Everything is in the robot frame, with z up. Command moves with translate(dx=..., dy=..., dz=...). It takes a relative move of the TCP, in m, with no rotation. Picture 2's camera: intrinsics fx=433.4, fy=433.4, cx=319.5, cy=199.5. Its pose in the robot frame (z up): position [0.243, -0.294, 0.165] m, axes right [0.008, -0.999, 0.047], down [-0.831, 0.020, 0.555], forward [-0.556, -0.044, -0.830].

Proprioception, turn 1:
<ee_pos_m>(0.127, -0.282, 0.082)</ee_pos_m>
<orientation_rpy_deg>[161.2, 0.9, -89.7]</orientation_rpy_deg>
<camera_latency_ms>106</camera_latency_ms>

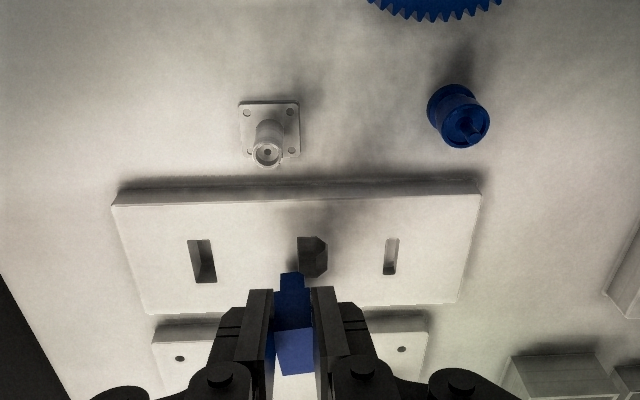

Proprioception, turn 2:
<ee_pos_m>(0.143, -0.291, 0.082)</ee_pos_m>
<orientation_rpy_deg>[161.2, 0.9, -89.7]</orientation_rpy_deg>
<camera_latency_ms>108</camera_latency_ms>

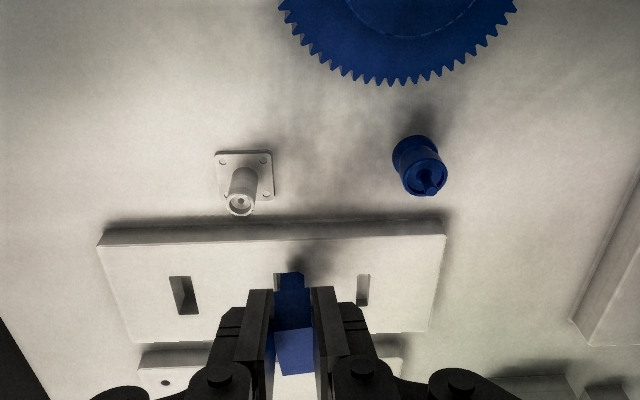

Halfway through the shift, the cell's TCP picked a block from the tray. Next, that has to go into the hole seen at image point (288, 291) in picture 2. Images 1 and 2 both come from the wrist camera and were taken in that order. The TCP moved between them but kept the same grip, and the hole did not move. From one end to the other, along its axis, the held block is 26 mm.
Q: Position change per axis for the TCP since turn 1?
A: (0.016, -0.009, 0.000)

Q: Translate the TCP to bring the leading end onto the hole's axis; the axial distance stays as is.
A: translate(dx=-0.005, dy=0.003, dz=0.000)

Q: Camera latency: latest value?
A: 108 ms
